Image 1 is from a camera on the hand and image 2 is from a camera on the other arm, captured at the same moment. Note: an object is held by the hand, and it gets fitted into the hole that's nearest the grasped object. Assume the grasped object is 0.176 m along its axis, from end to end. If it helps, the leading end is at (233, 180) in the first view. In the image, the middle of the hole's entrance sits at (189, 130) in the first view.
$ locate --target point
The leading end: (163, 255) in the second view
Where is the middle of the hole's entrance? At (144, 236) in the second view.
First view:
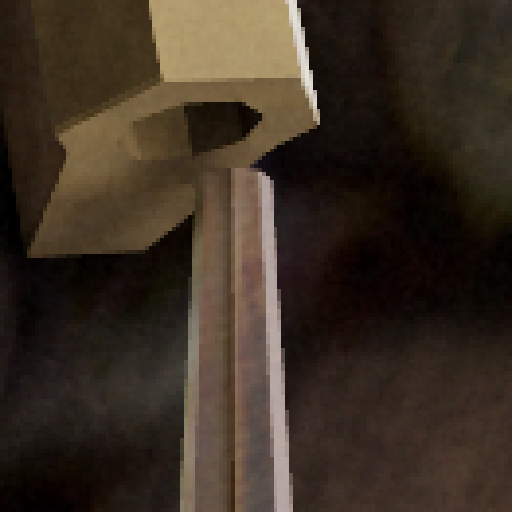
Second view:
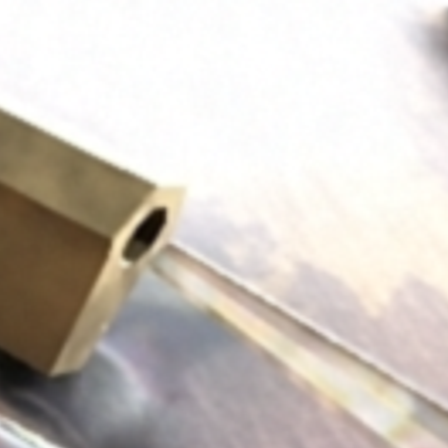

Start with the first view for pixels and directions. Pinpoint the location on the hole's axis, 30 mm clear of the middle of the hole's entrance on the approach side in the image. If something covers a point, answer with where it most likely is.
(256, 496)

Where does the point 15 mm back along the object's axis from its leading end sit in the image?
(234, 361)

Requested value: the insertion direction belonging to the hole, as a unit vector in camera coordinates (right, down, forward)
[-0.15, -0.96, 0.23]

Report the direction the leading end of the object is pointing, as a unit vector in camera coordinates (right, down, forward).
[0.02, -0.98, 0.21]

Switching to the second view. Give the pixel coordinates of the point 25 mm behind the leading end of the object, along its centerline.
(270, 329)

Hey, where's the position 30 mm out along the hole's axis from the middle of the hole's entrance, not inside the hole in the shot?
(293, 313)

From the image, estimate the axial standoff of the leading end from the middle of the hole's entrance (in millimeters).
3

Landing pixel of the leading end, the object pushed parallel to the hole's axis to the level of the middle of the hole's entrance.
(147, 247)

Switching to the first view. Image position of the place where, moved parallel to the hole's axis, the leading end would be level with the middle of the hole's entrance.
(225, 140)

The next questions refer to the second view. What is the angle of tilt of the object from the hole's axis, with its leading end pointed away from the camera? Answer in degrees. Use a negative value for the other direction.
+8

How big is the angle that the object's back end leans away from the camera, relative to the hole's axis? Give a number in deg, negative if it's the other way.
-8

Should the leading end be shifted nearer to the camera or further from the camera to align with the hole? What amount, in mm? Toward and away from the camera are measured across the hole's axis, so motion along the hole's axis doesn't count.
4 mm nearer

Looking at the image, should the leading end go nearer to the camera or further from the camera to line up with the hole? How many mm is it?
4 mm nearer

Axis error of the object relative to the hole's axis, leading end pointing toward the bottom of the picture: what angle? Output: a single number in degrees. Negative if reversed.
-6
